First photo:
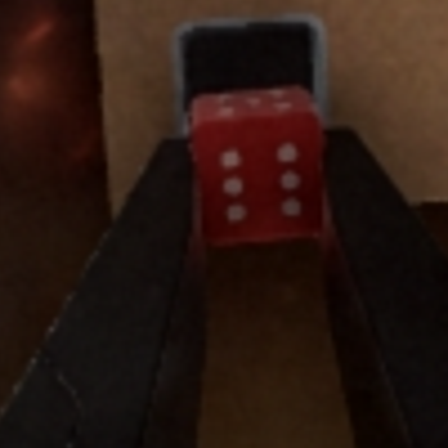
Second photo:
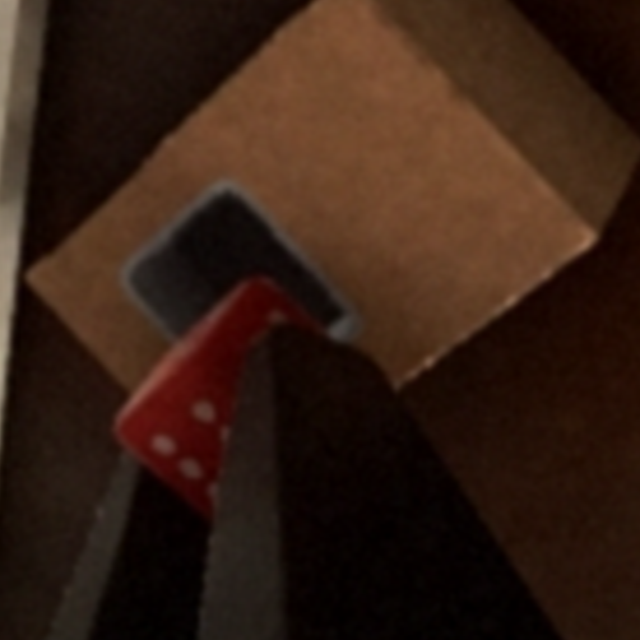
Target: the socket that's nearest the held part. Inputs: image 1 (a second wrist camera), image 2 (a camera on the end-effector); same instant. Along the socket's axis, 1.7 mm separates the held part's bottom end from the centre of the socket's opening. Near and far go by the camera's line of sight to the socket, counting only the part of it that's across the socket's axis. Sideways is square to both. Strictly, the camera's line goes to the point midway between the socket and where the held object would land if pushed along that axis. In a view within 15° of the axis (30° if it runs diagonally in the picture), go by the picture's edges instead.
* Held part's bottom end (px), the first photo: (254, 146)
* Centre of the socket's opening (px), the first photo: (252, 94)
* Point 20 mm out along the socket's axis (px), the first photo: (260, 124)
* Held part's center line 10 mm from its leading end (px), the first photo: (259, 171)
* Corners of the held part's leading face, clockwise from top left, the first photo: (189, 94), (308, 82), (317, 195), (201, 207)
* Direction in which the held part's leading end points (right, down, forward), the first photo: [-0.07, -0.27, 0.96]
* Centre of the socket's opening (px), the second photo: (236, 300)
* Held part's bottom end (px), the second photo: (273, 359)
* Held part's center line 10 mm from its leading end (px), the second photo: (230, 424)
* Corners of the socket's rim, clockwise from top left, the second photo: (121, 278), (227, 182), (359, 323), (244, 409)
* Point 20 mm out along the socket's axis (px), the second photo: (125, 416)
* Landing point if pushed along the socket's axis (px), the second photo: (281, 350)
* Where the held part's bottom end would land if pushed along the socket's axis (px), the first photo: (253, 143)
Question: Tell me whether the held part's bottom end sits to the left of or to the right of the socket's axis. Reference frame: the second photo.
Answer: Right
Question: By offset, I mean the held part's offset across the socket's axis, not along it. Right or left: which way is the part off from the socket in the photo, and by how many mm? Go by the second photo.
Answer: Right, 5.9 mm
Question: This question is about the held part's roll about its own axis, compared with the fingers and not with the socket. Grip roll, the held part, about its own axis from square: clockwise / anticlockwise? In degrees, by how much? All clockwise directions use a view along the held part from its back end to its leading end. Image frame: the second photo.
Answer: Anticlockwise, 1.7 degrees
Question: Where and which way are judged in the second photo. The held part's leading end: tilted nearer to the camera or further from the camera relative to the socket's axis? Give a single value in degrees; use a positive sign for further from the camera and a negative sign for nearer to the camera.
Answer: -0.5
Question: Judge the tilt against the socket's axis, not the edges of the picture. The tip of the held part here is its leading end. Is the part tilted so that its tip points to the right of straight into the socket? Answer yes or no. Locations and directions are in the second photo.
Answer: no
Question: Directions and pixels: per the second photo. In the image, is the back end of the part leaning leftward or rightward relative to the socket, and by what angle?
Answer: Rightward, 4.6°
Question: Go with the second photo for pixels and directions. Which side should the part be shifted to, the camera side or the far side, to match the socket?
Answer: The camera side, 0.9 mm.
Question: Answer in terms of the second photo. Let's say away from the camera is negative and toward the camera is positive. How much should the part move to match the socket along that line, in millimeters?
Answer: +0.9 mm
